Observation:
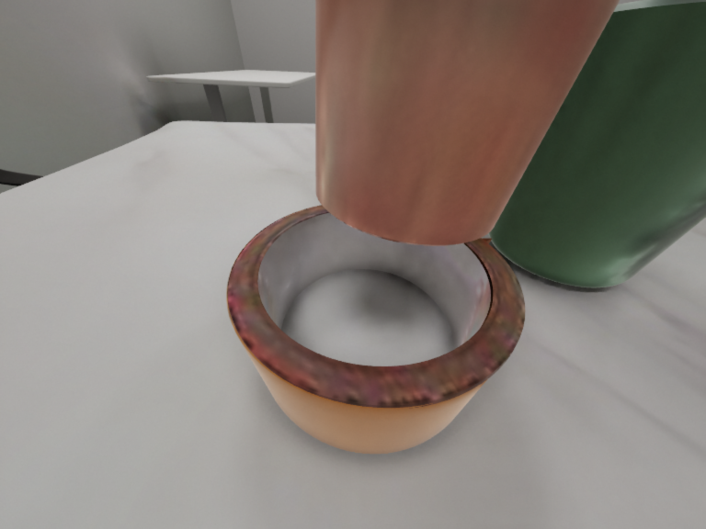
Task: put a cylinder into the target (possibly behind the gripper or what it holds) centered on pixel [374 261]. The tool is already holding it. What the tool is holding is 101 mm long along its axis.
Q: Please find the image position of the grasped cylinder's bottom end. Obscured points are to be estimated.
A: [402, 197]
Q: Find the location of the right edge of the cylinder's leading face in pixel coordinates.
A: [490, 212]
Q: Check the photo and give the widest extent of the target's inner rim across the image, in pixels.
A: 234 px
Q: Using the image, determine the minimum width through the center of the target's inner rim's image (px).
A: 158 px
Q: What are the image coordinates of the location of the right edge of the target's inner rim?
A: [490, 277]
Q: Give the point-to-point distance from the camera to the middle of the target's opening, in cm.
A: 8.3 cm
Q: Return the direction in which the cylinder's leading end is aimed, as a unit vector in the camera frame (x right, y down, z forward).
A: [-0.10, 0.76, 0.64]
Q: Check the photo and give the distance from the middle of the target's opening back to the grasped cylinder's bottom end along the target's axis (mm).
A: 27.6 mm
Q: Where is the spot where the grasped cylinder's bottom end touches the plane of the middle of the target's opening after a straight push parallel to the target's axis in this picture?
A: [388, 277]
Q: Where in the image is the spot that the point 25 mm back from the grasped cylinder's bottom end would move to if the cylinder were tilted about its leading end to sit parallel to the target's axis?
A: [425, 67]
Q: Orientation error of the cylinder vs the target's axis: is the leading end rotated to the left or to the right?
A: left
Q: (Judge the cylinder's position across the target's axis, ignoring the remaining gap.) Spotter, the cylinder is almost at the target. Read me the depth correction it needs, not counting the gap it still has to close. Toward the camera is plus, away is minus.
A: -7.0 mm
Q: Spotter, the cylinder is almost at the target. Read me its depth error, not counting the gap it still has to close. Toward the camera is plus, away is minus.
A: +7.0 mm
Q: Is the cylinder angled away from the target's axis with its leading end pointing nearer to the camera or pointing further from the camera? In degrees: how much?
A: nearer, 1 degree
